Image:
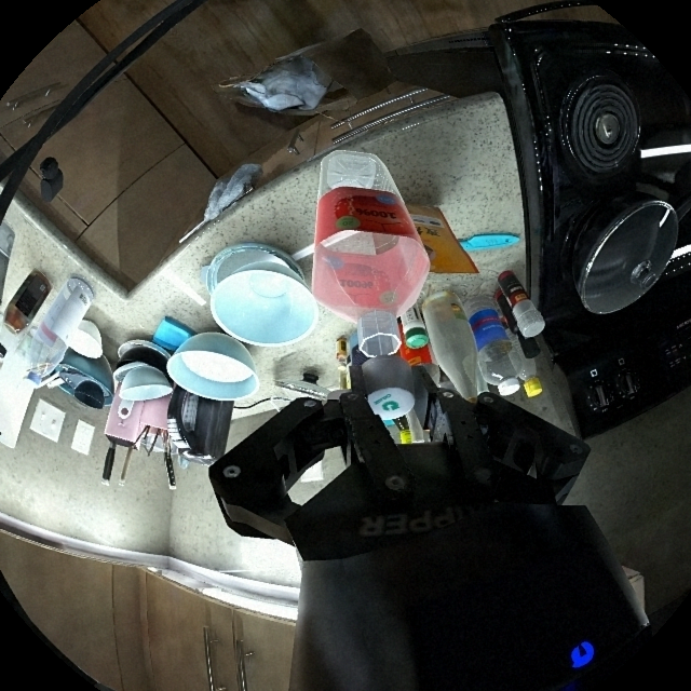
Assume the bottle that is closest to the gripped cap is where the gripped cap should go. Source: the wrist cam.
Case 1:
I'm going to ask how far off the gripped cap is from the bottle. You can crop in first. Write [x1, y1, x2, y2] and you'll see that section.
[320, 300, 450, 430]
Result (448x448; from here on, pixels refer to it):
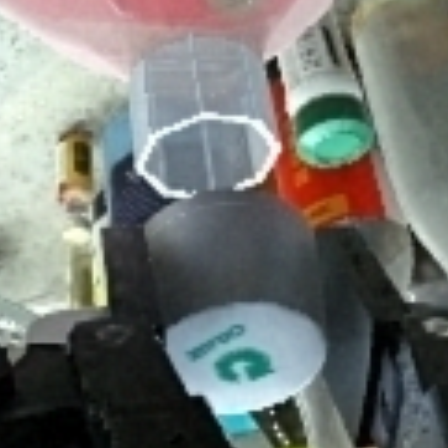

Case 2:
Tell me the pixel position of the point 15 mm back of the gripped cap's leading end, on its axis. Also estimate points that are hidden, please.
(232, 322)

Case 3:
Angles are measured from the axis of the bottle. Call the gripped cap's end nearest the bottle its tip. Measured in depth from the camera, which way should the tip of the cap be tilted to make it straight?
Toward the camera

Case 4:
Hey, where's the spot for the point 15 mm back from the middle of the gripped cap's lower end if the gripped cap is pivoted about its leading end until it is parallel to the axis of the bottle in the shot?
(233, 333)

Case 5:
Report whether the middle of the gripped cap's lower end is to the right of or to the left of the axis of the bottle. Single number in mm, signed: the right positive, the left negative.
0.1

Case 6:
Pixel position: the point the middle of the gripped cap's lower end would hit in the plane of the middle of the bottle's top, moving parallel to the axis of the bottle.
(209, 159)

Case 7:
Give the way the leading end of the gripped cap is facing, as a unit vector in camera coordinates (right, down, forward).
[-0.01, -0.65, 0.76]

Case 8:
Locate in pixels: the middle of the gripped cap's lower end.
(222, 256)

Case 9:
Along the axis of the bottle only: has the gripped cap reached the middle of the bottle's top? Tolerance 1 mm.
No

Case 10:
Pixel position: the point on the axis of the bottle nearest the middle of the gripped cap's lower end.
(222, 255)

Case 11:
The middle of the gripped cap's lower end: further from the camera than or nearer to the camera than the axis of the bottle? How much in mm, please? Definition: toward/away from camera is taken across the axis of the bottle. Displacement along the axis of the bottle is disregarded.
0.3 mm further

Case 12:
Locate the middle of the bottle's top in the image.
(208, 158)

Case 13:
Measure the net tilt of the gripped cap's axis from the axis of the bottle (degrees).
13

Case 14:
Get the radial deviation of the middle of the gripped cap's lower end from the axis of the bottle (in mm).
0.3
